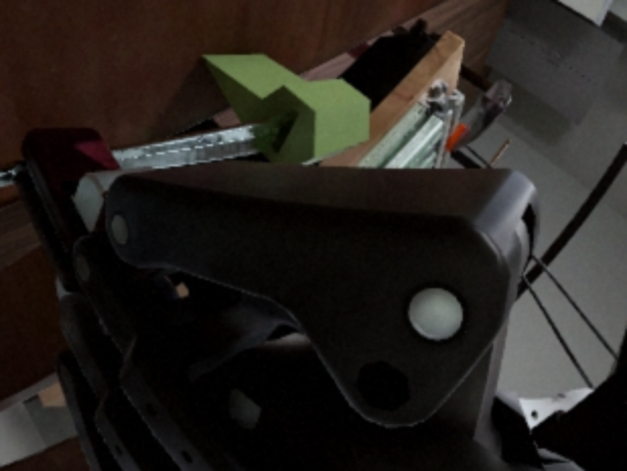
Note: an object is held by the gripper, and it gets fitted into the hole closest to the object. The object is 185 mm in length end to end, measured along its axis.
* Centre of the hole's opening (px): [282, 129]
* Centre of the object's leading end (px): [278, 131]
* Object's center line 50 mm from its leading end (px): [192, 148]
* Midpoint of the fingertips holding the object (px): [54, 153]
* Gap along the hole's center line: 1.2 mm
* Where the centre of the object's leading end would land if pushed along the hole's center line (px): [280, 131]
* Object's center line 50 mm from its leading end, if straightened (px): [183, 150]
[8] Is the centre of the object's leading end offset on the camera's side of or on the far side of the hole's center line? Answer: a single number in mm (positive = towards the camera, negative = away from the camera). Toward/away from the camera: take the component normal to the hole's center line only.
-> -1.5
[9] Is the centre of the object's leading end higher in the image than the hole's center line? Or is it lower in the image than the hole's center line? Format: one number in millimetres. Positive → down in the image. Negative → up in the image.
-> +0.3
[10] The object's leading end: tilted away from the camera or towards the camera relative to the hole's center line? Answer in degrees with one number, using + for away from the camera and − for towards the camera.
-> +5
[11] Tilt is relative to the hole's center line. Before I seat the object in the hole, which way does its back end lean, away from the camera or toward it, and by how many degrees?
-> Toward the camera, by 5 degrees.
